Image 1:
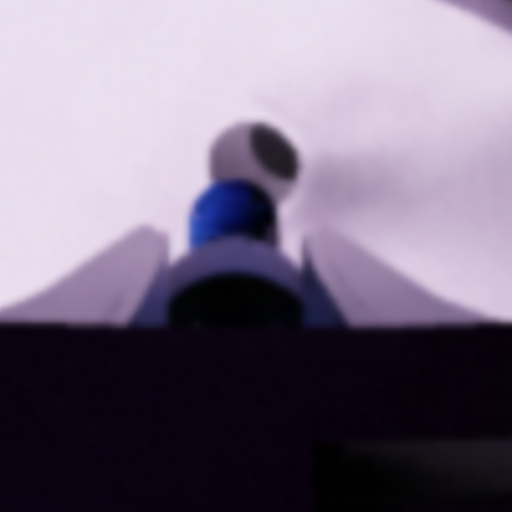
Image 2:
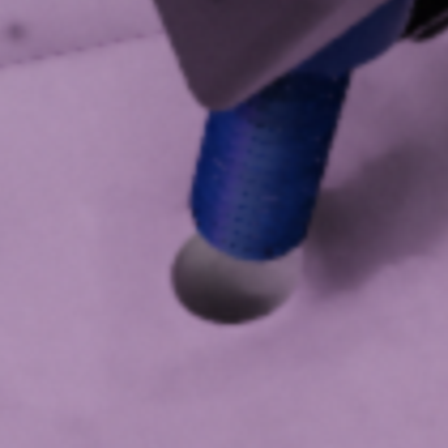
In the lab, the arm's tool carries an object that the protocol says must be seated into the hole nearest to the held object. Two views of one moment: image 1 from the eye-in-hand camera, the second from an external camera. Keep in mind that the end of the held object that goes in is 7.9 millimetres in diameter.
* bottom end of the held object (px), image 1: x=234, y=217
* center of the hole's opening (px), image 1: x=253, y=166
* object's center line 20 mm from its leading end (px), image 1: x=234, y=304
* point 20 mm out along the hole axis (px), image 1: x=187, y=213
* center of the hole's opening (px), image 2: x=236, y=268
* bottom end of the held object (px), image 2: x=248, y=212
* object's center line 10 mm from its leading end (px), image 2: x=274, y=110
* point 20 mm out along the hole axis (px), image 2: x=185, y=80
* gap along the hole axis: 0.88 cm
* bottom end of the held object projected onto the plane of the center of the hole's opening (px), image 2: x=268, y=290
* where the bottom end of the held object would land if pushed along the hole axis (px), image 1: x=261, y=196

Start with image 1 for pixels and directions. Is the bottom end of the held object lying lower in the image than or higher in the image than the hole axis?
lower

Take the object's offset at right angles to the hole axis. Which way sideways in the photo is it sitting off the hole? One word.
right

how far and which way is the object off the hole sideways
0.7 mm right

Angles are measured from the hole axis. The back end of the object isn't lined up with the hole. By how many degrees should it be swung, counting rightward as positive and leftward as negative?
-17°

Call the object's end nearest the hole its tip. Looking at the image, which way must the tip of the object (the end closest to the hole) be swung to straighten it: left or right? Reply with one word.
right

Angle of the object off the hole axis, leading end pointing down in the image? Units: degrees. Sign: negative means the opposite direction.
-7

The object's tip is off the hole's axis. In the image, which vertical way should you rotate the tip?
Down
